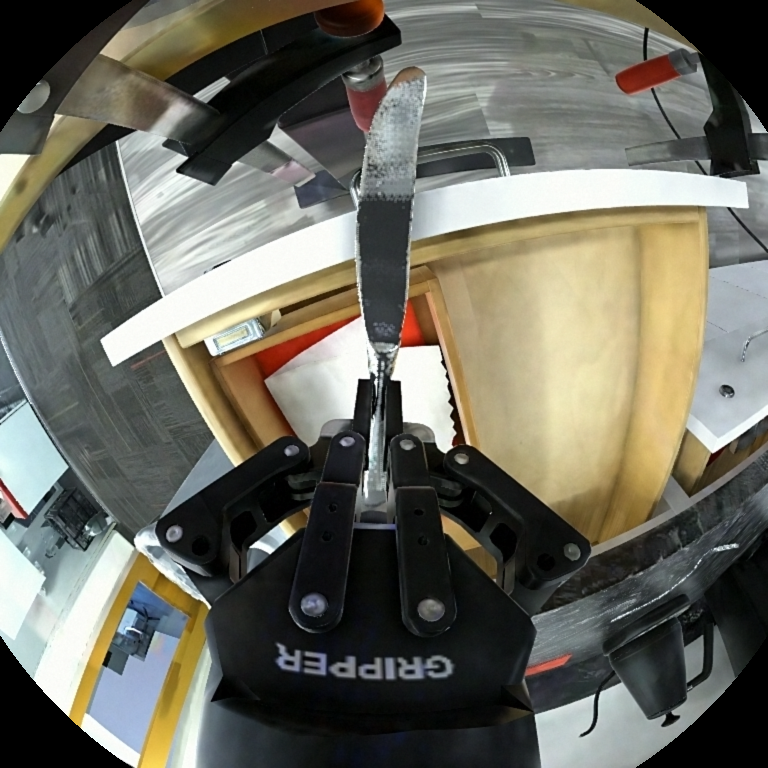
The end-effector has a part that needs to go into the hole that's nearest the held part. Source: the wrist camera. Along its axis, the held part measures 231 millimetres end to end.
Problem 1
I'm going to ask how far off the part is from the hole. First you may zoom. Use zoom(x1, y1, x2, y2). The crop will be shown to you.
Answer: zoom(290, 410, 440, 560)
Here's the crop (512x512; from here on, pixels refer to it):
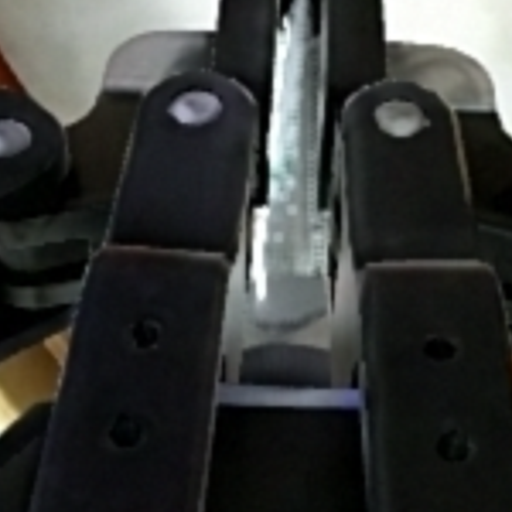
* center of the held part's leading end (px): [278, 325]
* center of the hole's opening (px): [294, 374]
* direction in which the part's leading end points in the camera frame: [-0.07, 0.84, 0.55]
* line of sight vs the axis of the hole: 37.7°
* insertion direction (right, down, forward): [-0.07, 0.88, 0.47]
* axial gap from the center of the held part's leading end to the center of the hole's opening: 12.2 mm
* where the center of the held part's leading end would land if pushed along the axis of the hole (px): [275, 363]
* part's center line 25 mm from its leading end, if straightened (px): [284, 236]

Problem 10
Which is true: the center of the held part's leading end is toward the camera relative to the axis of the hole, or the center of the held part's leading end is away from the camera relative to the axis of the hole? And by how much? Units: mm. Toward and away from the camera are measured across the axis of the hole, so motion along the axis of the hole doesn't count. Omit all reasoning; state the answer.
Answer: 2.6 mm away

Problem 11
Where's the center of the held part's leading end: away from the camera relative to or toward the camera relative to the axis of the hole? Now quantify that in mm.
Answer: 2.6 mm away

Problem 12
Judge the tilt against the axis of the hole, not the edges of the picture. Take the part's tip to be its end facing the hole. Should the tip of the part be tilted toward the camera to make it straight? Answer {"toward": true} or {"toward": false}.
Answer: {"toward": true}
